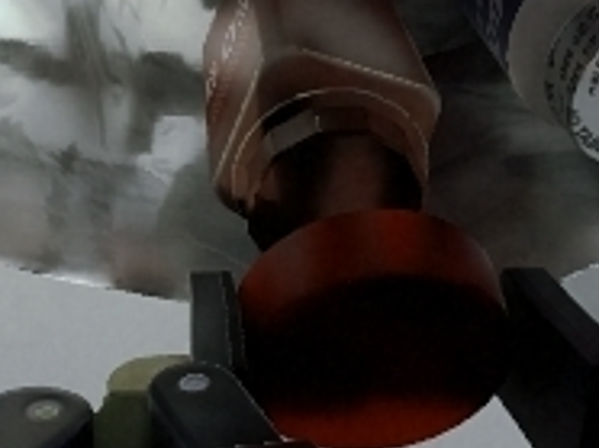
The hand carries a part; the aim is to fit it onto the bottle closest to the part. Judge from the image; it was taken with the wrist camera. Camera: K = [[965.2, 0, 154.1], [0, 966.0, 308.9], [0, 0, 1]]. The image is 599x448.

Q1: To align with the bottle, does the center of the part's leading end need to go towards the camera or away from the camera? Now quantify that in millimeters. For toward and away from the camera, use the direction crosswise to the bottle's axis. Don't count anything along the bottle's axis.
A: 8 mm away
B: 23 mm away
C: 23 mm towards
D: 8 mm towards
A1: A

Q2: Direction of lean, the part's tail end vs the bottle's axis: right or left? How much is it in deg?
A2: left, 2°

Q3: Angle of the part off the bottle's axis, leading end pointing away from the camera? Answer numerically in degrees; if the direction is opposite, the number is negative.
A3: -5

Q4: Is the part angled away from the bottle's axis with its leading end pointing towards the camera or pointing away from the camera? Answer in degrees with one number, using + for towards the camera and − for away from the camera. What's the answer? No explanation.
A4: 5
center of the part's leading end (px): x=362, y=309
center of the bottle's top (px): x=337, y=211
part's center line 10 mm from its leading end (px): x=371, y=352
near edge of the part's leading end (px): x=337, y=212
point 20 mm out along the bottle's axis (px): x=352, y=268
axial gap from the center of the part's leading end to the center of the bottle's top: 42 mm
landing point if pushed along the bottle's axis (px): x=329, y=181
